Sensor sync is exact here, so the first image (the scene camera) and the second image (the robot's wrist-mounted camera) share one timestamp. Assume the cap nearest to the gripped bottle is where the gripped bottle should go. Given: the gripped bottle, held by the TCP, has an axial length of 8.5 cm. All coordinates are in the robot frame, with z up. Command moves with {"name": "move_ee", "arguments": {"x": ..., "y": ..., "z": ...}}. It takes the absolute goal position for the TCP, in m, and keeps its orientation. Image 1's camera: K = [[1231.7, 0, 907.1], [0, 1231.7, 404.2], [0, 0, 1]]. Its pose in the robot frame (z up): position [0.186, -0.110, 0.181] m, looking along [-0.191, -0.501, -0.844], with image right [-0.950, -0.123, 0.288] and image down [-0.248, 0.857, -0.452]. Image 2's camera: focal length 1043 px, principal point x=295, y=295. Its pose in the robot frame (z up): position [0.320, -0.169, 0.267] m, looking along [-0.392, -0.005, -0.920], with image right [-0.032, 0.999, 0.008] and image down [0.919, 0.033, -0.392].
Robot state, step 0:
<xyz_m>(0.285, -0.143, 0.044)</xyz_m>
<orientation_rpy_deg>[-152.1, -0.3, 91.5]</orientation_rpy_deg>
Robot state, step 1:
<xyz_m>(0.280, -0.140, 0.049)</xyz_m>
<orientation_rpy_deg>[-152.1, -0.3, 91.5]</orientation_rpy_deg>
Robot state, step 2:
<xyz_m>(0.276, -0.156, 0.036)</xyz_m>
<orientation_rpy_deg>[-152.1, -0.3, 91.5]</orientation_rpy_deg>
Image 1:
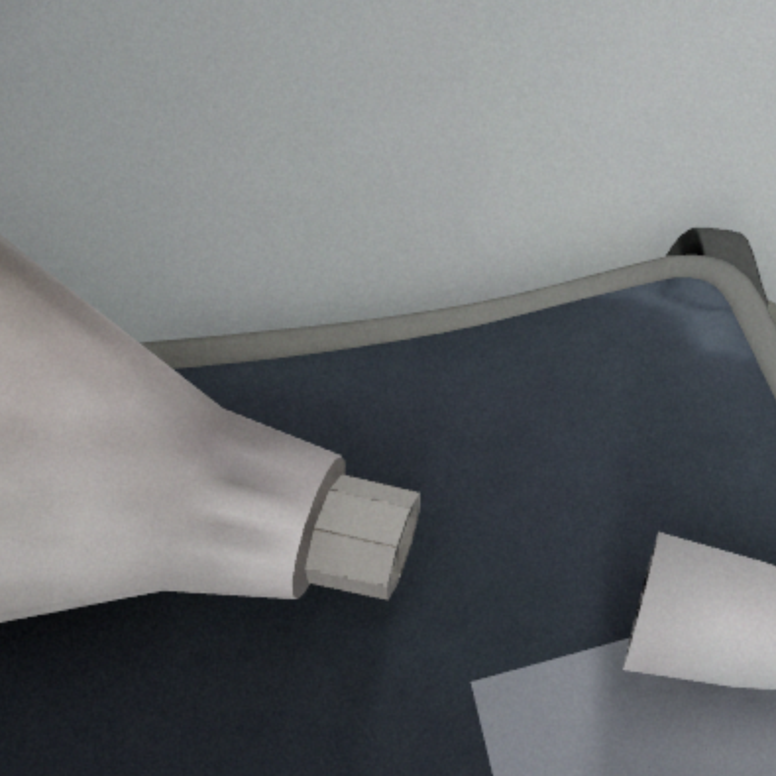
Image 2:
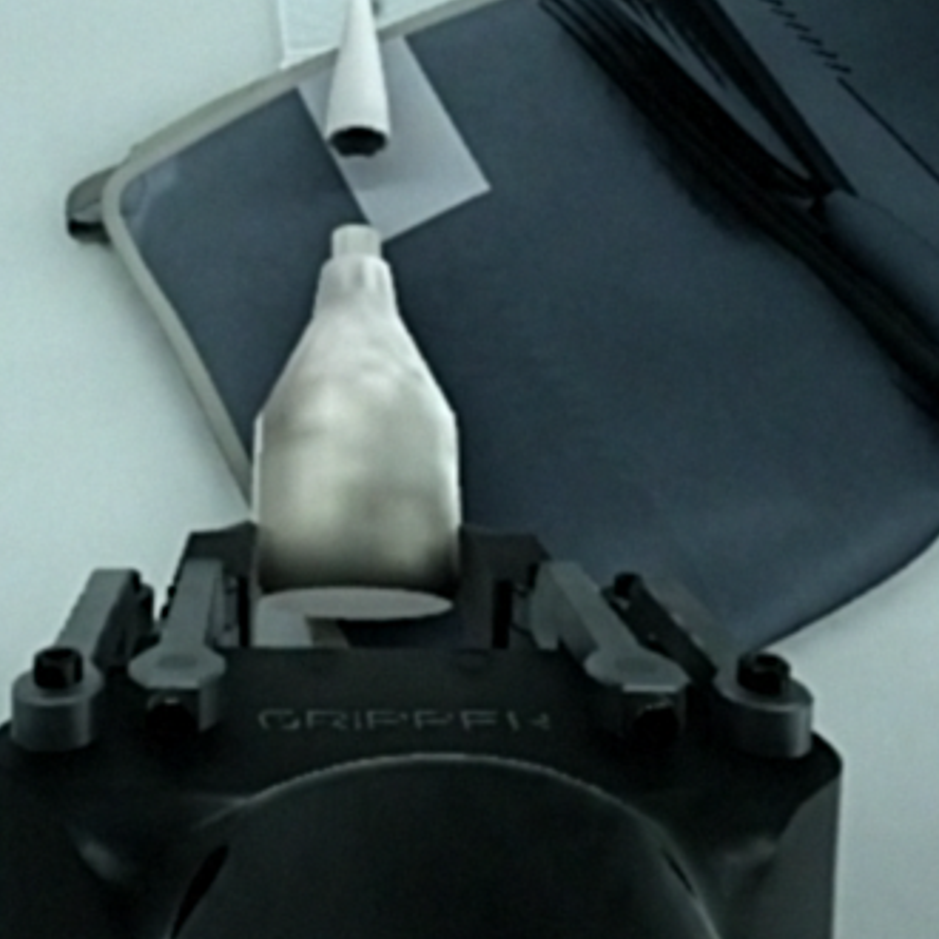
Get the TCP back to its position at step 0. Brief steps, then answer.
Now at (0.276, -0.156, 0.036)
Move by (0.009, 0.013, 0.008)
x: 0.276 + 0.009 = 0.285
y: -0.156 + 0.013 = -0.143
z: 0.036 + 0.008 = 0.044
Answer: {"name": "move_ee", "arguments": {"x": 0.285, "y": -0.143, "z": 0.044}}
